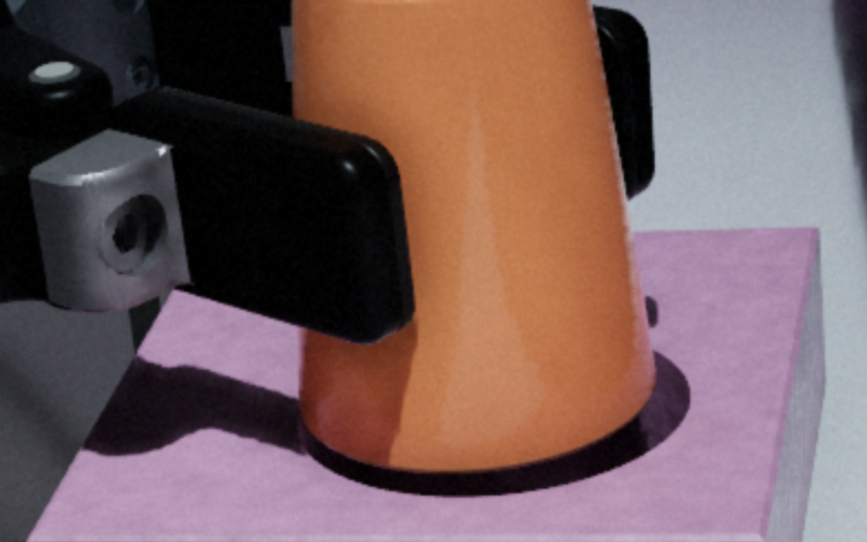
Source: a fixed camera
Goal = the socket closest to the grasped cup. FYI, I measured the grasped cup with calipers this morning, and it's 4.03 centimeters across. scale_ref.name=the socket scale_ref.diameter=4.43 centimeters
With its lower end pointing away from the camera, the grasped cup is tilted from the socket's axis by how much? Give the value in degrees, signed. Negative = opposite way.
1
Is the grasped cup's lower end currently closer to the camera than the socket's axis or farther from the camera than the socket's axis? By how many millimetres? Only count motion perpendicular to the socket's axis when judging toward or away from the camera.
1.8 mm farther
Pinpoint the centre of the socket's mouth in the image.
(492, 407)
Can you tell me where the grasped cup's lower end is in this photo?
(477, 391)
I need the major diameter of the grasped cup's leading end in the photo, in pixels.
358
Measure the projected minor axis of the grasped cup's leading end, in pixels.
159
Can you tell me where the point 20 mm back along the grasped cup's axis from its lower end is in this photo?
(461, 230)
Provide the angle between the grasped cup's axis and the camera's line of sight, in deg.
64
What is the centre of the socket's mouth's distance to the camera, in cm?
37.4 cm
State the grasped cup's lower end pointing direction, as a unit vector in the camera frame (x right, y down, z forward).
[0.13, 0.88, 0.45]
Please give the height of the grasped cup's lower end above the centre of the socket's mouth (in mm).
1.3
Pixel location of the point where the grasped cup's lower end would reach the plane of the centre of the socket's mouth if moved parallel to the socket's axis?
(478, 401)
